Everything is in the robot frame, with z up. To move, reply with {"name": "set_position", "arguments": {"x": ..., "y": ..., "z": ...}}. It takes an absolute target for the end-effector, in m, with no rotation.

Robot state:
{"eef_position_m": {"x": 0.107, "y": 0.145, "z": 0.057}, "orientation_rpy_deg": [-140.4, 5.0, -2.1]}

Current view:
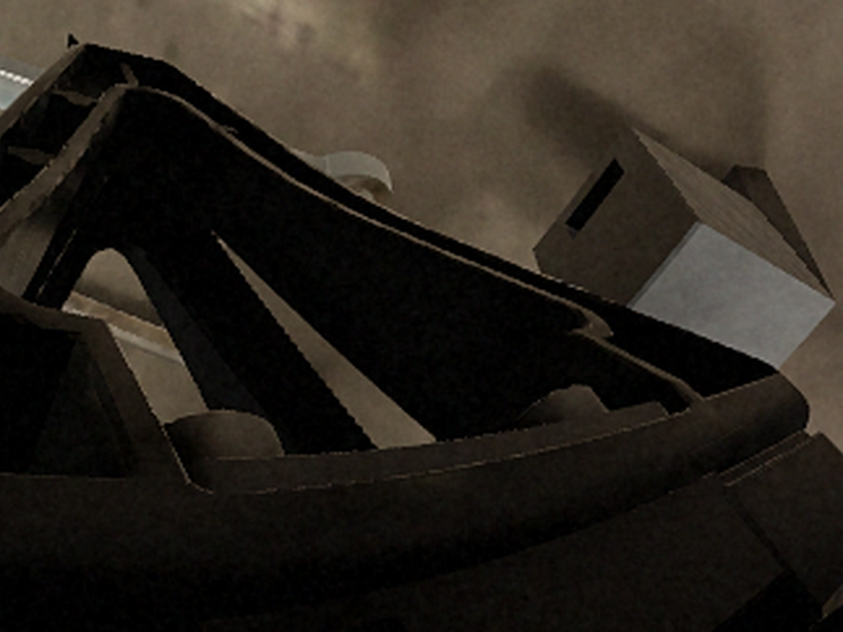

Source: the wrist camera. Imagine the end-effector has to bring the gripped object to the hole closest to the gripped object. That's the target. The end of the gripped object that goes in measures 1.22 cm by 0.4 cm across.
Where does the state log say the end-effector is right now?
{"x": 0.107, "y": 0.145, "z": 0.057}
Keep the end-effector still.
{"name": "set_position", "arguments": {"x": 0.107, "y": 0.145, "z": 0.057}}
